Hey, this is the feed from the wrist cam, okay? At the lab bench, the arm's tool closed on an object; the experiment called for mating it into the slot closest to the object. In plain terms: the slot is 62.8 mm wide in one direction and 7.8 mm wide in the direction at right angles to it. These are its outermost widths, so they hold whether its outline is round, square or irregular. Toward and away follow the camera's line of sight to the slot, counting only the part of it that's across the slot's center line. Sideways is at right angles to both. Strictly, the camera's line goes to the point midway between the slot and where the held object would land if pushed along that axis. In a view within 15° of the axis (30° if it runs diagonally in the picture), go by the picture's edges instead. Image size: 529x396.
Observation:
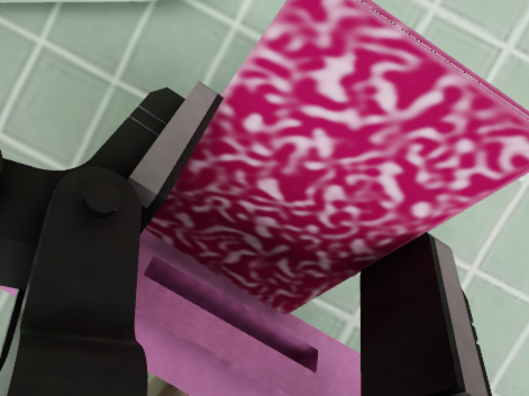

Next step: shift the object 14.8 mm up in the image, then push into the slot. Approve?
Not yet. That move goes the wrong way. Swing the object's rear end 4° up in the image, pivoting on its leading end. Shift the object 14.8 mm down in the image. Then guide it straight in.
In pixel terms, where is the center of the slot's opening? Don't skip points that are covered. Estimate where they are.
[233, 313]
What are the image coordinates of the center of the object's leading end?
[210, 267]
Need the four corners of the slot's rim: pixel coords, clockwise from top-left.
[152, 255], [318, 350], [316, 373], [143, 274]
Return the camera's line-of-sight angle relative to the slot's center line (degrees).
37°
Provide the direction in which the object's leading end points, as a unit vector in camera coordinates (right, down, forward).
[-0.45, 0.62, 0.64]
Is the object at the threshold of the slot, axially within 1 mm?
No
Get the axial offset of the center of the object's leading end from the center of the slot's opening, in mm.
7.0 mm
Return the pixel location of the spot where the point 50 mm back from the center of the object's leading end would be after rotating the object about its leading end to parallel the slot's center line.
[299, 168]
